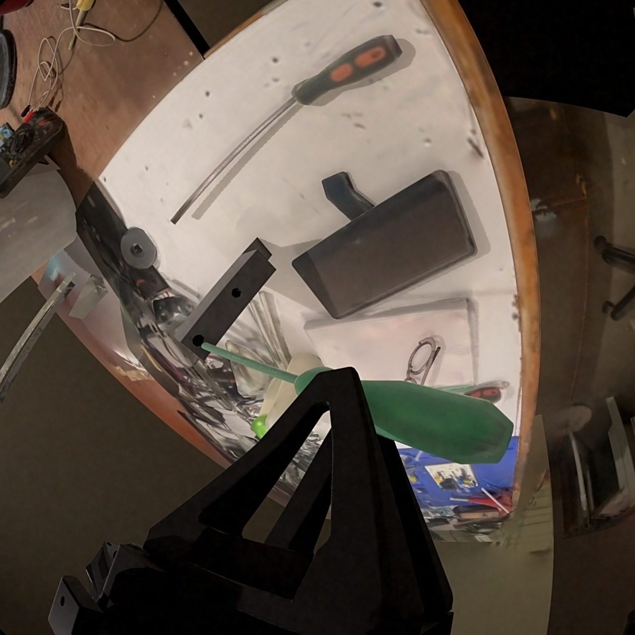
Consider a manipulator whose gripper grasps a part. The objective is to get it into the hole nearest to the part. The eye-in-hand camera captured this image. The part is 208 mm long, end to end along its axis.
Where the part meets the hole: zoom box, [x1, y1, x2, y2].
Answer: [150, 300, 250, 400]
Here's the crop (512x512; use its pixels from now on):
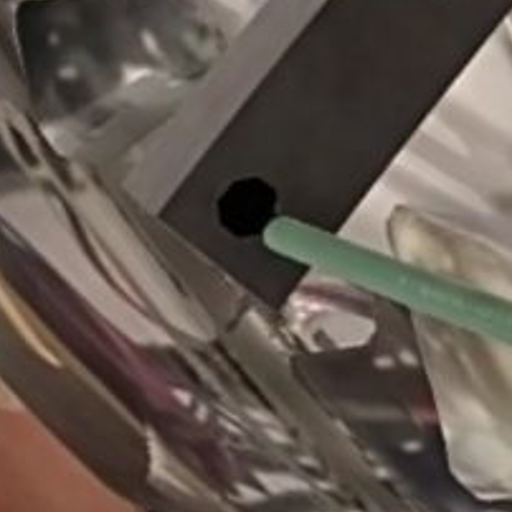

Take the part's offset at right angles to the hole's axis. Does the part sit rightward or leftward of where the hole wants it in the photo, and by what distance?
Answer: Rightward, 1.5 mm

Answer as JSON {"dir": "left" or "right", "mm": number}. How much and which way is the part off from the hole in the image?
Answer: {"dir": "right", "mm": 1.5}

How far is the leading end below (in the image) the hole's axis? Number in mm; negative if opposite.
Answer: 2.0

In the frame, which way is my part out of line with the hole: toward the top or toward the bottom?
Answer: bottom

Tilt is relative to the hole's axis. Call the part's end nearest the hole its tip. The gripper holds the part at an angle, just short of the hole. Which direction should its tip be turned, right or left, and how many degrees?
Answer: Right, 6 degrees

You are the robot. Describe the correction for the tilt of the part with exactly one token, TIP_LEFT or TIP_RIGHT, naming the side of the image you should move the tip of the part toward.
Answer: TIP_RIGHT

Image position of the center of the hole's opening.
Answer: (248, 206)

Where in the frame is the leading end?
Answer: (278, 232)

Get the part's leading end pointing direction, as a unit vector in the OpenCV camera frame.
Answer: [-0.65, -0.06, 0.75]

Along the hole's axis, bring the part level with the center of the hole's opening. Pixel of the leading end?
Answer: (258, 218)

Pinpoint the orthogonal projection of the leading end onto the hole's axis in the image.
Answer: (268, 219)

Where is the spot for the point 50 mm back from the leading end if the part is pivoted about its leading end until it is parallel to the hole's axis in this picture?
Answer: (374, 294)
